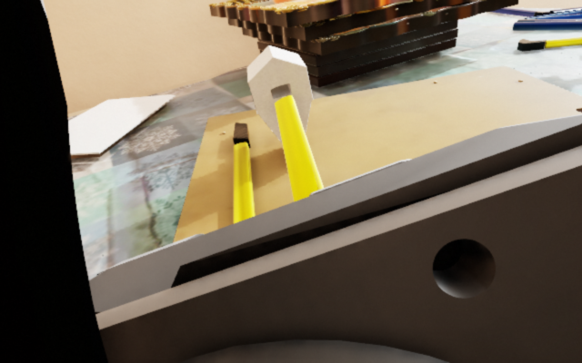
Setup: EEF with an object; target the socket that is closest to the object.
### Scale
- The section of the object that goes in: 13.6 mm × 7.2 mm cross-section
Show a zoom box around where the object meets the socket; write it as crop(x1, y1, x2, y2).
crop(230, 60, 330, 160)
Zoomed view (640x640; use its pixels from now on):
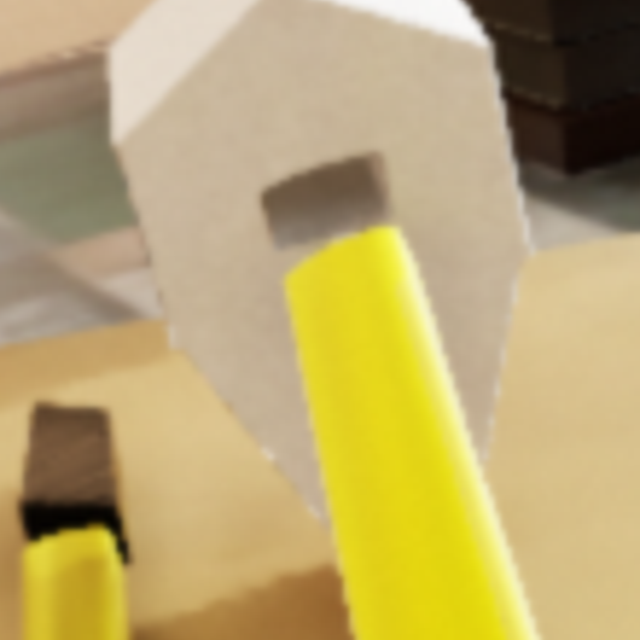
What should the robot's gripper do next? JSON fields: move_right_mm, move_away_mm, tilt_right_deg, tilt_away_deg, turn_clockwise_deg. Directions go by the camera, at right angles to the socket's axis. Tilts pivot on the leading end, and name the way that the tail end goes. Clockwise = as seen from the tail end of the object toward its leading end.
{"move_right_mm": 0.3, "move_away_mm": -0.9, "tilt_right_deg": 1, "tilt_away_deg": -7, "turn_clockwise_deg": 13}
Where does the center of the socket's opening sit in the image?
(327, 200)
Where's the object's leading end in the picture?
(347, 271)
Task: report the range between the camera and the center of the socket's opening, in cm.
26.7 cm
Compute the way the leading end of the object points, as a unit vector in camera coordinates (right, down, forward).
[-0.12, -0.60, 0.79]
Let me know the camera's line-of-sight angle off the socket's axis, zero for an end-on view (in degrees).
17 deg
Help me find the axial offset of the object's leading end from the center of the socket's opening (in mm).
22 mm
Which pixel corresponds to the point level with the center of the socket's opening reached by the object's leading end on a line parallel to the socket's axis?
(328, 208)
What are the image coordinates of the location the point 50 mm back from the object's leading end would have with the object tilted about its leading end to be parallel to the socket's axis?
(406, 456)
